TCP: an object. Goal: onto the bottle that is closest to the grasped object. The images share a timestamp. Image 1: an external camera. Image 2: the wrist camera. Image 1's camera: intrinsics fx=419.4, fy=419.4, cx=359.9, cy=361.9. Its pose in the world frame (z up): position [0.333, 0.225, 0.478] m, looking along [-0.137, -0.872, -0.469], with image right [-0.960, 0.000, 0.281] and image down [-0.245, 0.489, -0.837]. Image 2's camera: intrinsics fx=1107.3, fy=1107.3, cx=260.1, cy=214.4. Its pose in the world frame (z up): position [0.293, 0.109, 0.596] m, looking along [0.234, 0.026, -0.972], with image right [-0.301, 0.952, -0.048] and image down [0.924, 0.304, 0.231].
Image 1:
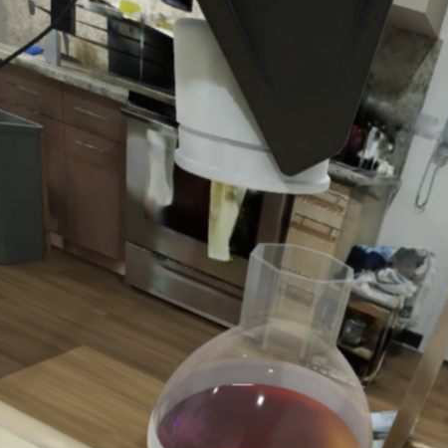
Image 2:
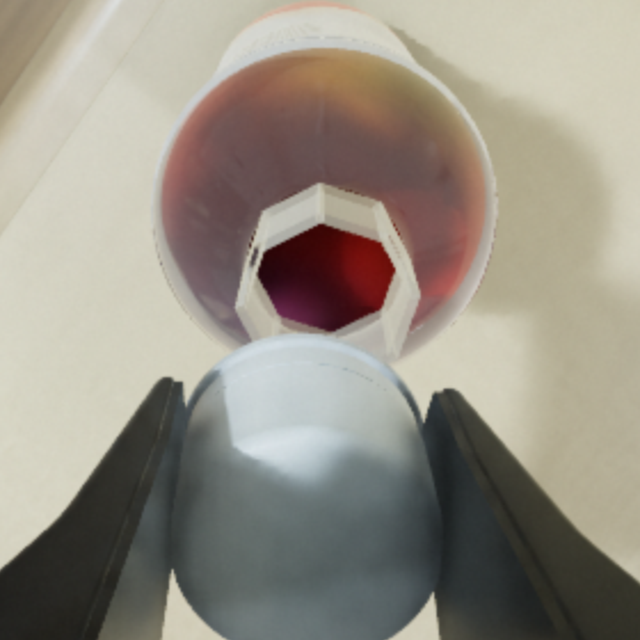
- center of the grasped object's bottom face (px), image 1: (255, 173)
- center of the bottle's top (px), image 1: (305, 261)
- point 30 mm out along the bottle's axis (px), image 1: (337, 123)
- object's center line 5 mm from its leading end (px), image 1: (257, 148)
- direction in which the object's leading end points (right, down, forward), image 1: [-0.19, 0.83, 0.53]
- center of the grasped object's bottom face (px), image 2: (301, 443)
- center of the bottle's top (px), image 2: (326, 302)
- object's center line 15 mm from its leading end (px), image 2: (303, 510)
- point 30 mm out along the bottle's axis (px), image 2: (329, 382)
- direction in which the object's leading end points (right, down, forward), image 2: [0.02, -0.33, 0.94]
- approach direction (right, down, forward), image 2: [0.05, -0.23, 0.97]
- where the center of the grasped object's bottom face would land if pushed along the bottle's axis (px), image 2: (302, 395)
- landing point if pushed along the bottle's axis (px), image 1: (244, 245)

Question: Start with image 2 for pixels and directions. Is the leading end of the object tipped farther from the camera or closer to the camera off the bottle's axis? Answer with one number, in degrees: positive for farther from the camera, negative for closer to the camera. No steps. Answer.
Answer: -6

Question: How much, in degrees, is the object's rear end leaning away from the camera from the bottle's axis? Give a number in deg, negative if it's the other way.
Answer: +6

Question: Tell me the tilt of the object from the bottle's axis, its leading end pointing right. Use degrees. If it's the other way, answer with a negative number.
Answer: -1

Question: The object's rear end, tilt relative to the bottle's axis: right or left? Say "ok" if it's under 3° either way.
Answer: ok

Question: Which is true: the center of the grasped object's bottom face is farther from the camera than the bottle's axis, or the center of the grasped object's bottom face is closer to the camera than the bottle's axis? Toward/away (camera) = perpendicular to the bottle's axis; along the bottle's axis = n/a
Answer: farther
